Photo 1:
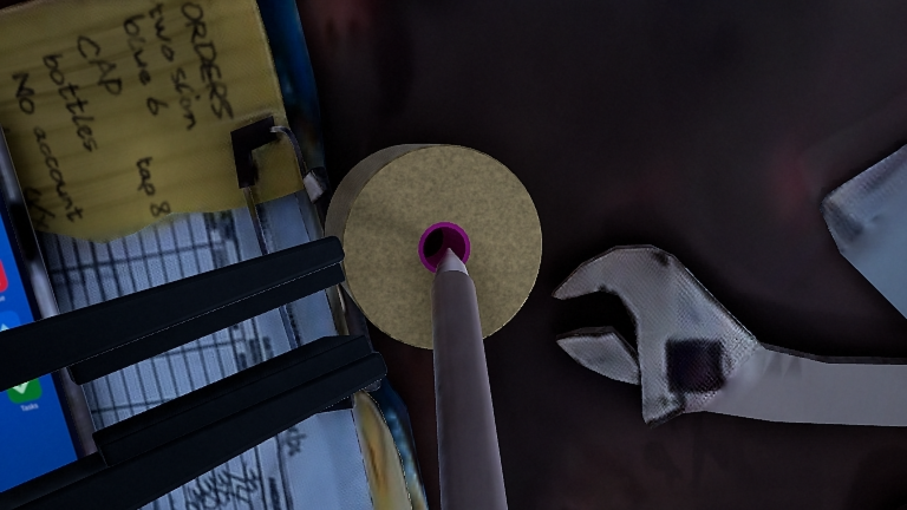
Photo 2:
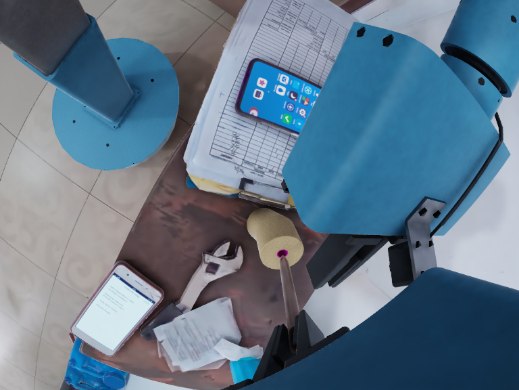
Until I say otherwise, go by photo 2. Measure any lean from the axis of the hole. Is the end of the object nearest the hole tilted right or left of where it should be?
right
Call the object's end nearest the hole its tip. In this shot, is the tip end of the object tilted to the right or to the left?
It's tilted to the right.
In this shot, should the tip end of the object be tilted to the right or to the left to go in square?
It should be tilted to the left.
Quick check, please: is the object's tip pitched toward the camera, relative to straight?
No
